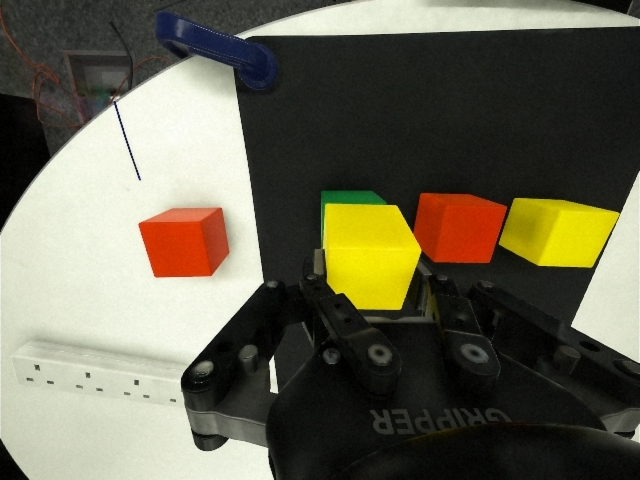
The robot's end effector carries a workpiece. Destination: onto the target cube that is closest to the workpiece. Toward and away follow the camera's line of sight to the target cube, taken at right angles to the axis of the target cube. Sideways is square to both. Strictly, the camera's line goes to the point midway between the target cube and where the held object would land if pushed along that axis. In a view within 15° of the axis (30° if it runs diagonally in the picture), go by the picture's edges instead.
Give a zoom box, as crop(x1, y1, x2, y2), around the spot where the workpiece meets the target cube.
crop(290, 170, 430, 310)
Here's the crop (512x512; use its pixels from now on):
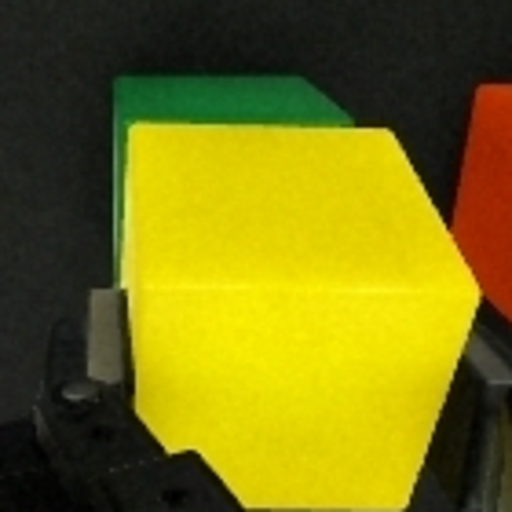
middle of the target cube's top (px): (231, 229)
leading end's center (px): (245, 232)
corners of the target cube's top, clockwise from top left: (118, 117), (357, 116), (334, 331), (117, 332)
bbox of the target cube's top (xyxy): [117, 116, 357, 332]
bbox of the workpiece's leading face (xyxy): [118, 119, 393, 327]
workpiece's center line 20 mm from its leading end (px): (260, 293)
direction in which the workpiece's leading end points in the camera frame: [-0.01, -0.59, 0.81]
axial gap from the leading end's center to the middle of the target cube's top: 13.6 mm
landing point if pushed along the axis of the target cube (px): (235, 210)
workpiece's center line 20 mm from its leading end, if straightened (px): (263, 270)
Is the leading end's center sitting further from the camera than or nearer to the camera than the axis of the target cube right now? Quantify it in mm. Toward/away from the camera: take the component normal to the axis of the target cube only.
nearer, 3.8 mm
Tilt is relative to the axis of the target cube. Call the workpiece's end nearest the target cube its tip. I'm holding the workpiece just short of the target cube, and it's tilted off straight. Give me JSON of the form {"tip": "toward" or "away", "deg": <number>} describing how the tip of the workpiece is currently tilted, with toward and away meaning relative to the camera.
{"tip": "toward", "deg": 13}
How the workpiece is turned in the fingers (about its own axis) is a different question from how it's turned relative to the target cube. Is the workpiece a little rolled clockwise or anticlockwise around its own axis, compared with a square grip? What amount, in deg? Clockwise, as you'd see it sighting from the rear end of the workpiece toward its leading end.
clockwise, 1°
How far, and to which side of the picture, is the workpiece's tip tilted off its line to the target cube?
7° to the right
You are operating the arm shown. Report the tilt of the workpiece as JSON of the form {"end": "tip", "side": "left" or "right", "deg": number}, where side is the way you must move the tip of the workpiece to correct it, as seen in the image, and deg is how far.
{"end": "tip", "side": "left", "deg": 7}
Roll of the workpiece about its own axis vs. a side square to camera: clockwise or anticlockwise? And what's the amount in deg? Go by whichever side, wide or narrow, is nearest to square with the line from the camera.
clockwise, 18°
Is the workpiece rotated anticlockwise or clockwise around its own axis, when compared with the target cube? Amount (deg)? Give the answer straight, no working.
clockwise, 1°
